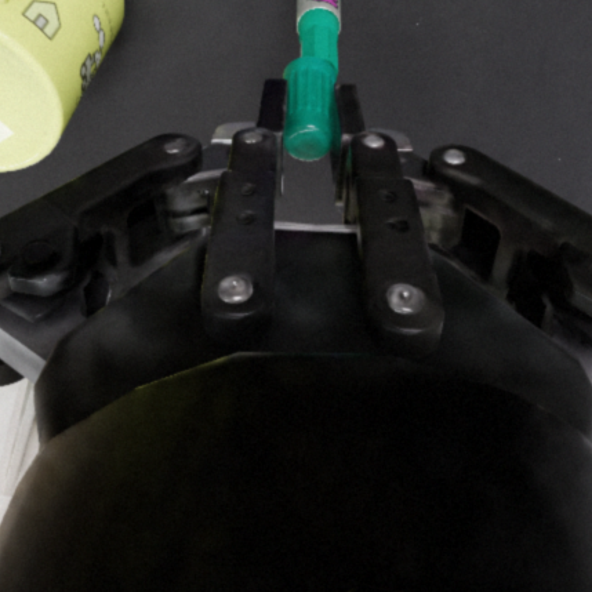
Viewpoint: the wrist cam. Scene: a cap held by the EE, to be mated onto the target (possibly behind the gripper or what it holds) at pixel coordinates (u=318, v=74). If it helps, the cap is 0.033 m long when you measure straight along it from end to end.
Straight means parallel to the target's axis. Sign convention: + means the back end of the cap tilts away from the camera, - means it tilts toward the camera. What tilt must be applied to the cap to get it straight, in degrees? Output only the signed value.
-2.1
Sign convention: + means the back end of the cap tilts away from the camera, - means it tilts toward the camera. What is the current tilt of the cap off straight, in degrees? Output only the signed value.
+2.1
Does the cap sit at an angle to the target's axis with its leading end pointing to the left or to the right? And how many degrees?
0.0 deg
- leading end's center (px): (308, 77)
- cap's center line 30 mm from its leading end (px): (307, 139)
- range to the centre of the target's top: 19.0 cm
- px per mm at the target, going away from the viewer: 2.5
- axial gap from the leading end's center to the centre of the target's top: 0.8 mm
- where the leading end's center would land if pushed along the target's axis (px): (308, 75)
